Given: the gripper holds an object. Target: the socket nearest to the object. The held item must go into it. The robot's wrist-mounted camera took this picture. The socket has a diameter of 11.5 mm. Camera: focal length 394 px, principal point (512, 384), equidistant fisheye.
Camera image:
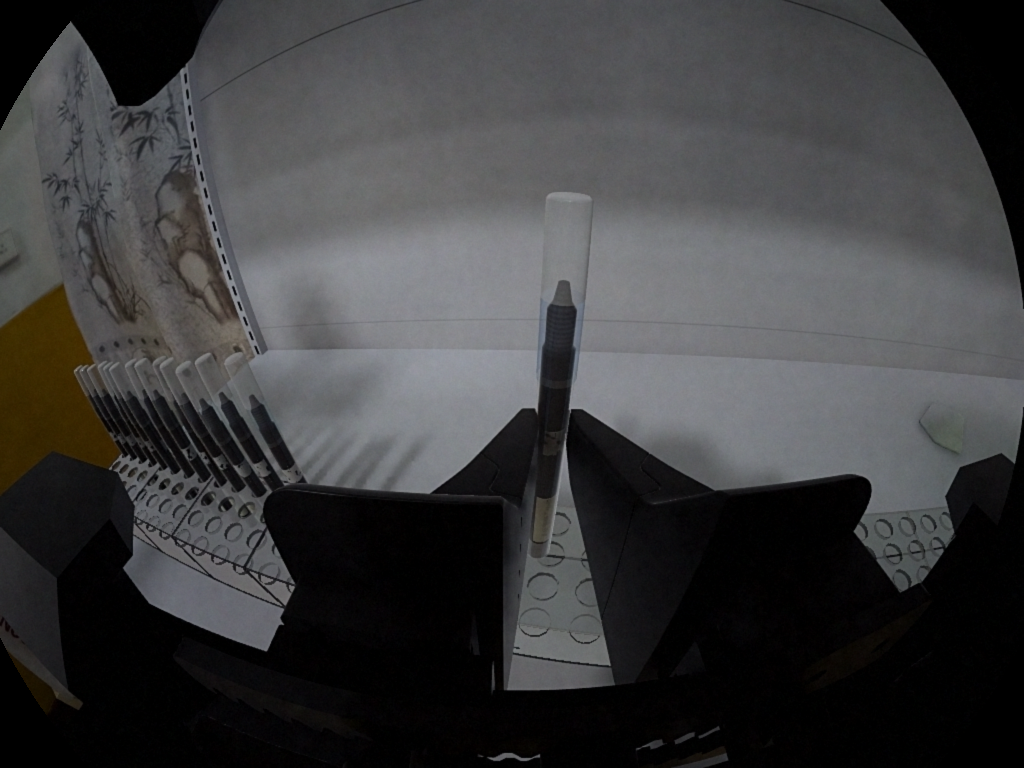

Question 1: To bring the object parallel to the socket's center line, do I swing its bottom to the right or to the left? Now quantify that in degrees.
Right, 6°

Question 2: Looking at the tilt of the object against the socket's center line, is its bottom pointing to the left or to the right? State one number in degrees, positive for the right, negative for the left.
-6

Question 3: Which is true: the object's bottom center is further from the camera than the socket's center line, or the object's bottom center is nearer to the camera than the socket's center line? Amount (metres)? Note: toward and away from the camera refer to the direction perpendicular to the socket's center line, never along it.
Further, 0.001 m

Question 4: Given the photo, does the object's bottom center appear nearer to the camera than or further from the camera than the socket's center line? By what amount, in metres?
Further, 0.001 m

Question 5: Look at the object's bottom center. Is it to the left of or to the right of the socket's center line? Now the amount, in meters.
Left, 0.005 m

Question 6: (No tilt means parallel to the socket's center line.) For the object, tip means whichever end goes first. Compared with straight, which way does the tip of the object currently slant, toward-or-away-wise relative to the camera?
Away from the camera

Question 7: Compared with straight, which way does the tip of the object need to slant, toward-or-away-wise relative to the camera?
Toward the camera

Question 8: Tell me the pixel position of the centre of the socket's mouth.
(550, 553)

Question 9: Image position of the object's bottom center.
(537, 549)

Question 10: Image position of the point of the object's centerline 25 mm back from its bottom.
(541, 515)

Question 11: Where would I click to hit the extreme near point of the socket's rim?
(551, 565)

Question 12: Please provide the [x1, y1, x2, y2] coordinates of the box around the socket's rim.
[536, 541, 564, 565]

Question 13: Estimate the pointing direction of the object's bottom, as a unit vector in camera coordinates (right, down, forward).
[-0.01, 0.81, 0.59]

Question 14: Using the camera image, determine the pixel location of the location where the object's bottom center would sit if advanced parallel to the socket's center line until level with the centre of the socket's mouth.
(537, 551)

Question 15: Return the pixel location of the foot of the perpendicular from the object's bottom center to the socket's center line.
(550, 550)
